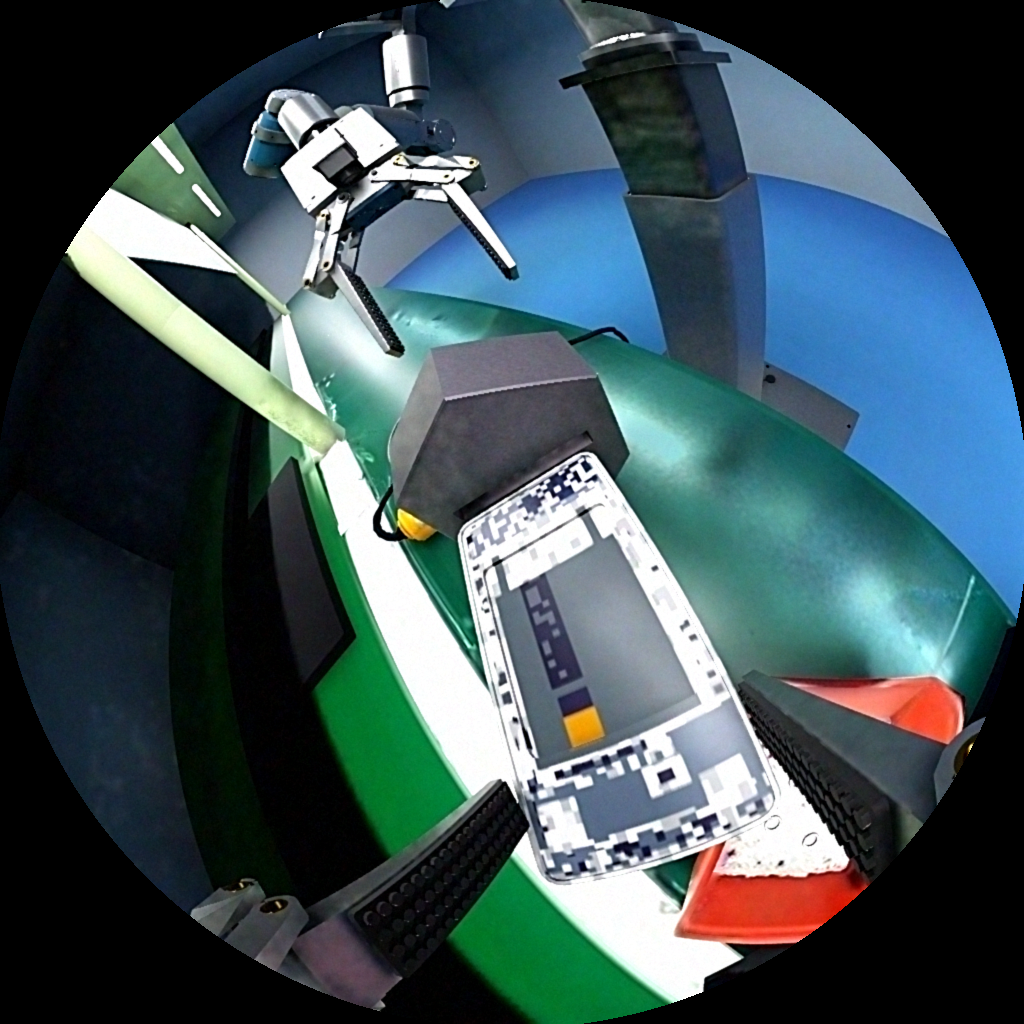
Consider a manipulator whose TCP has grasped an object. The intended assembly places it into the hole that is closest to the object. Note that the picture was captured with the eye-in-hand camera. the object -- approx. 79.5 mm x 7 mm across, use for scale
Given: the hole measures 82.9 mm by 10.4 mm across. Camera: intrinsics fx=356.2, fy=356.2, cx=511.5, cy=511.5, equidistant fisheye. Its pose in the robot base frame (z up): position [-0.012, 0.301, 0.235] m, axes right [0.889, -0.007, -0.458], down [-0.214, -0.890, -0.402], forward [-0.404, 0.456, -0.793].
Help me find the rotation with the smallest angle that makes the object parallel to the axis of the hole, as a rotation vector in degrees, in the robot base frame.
[9, 3, -2]
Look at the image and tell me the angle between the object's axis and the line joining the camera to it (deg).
44
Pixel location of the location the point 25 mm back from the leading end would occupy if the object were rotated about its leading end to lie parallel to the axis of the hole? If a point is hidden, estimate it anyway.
[539, 533]
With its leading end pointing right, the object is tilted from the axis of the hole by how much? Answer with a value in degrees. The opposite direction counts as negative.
0
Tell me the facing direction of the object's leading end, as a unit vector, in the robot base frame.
[-0.34, 0.93, -0.16]
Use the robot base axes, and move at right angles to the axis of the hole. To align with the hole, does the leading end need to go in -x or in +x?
+x
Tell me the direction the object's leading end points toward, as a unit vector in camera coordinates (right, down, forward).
[-0.24, -0.69, 0.69]
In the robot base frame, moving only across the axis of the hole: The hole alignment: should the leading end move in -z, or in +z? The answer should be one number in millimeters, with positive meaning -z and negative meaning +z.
1.0
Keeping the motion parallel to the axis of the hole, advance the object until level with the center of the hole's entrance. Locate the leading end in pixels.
[517, 478]
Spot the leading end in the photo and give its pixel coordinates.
[523, 492]
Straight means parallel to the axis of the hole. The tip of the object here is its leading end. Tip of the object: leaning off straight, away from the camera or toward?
Away
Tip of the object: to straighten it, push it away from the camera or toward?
Toward
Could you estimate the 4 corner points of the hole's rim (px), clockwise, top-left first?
[452, 513], [587, 429], [594, 441], [463, 520]
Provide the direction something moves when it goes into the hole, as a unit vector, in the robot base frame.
[-0.32, 0.95, 0.00]
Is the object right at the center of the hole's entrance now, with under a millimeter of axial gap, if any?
no
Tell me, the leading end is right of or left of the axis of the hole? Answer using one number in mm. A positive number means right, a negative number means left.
-2.2
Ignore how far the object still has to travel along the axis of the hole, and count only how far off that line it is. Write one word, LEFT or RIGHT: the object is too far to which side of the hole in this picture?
LEFT
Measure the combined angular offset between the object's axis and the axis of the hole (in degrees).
9
